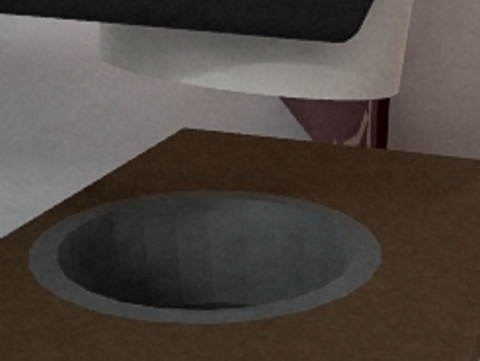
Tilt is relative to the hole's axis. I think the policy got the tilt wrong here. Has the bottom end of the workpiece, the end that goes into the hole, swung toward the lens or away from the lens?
toward
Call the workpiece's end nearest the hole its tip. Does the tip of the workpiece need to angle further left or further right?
Further right
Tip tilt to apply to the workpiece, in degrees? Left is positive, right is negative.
-6°
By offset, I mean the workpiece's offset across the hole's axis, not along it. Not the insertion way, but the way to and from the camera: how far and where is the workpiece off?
7.9 mm too far from the camera
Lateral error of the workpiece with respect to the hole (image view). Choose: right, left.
Right
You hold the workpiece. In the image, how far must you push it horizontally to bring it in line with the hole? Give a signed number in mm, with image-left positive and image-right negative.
+6.5 mm
